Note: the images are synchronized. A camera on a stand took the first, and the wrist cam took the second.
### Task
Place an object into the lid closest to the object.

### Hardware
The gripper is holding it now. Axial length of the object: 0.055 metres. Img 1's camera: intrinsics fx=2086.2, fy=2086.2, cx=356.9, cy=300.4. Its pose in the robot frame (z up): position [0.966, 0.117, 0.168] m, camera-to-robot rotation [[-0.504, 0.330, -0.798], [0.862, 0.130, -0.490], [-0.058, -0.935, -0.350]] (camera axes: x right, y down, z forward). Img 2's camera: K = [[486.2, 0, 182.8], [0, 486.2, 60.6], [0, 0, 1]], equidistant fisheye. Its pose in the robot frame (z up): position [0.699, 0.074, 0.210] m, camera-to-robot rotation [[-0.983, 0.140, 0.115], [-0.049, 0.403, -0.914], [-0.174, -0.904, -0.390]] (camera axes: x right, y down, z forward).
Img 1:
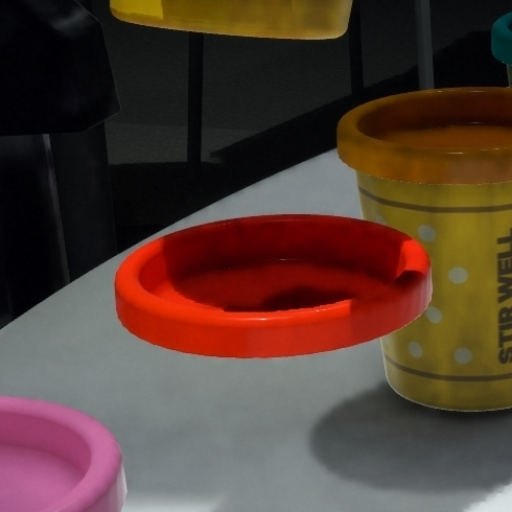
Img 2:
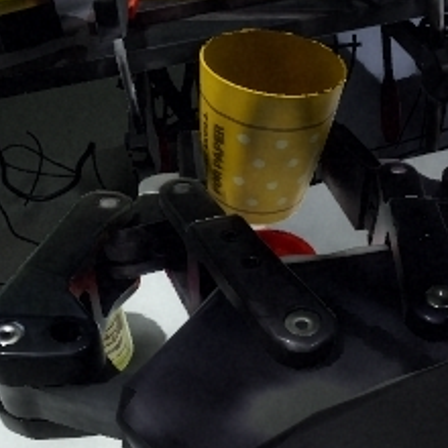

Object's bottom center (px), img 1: [227, 29]
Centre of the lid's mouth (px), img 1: [272, 262]
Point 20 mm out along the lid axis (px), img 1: [263, 143]
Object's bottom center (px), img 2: [252, 192]
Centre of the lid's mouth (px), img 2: [258, 270]
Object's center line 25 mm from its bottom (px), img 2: [262, 138]
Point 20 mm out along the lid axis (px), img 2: [254, 237]
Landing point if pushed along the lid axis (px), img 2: [261, 260]
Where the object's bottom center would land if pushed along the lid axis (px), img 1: [246, 255]

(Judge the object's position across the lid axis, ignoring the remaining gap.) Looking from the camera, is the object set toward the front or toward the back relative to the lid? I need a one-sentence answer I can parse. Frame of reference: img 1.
It is set toward the back.

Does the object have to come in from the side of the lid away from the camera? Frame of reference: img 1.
Yes

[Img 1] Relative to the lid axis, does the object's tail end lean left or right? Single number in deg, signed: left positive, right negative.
-10

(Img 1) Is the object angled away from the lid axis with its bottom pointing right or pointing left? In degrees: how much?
10° left

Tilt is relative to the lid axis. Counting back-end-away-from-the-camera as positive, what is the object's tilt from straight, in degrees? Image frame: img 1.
9 degrees

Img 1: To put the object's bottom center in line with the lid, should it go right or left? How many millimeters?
4.2 mm right

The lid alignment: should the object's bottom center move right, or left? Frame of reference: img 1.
Right
